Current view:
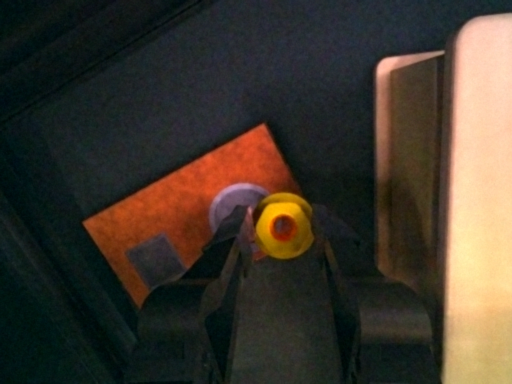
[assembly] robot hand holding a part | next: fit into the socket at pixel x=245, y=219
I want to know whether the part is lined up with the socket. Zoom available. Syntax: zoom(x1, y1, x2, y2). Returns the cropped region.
zoom(190, 70, 430, 310)
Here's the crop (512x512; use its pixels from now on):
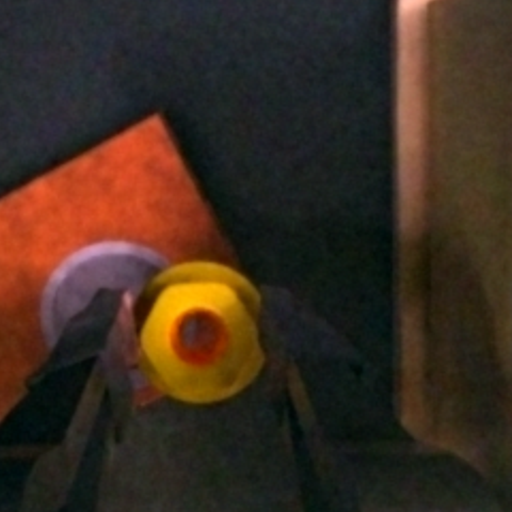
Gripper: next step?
Swing the part's back end 3 deg right and 13 deg farther from the camera, pivoting on its leading end. Shift the part 22.0 mm left and 9.9 mm farther from the camera. Then guide it straight in.
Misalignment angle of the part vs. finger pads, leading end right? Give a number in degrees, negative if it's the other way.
0
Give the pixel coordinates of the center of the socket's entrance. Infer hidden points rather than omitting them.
[117, 318]
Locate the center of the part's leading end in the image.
[199, 331]
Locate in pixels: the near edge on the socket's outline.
[128, 254]
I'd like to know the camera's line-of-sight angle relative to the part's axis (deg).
6
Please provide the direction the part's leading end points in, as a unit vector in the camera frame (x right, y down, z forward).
[0.10, -0.01, 1.00]
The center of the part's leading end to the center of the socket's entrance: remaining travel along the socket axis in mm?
26.6 mm
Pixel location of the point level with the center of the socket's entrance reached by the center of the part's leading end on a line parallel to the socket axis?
[199, 299]
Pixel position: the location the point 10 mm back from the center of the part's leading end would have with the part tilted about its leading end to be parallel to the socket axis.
[199, 345]
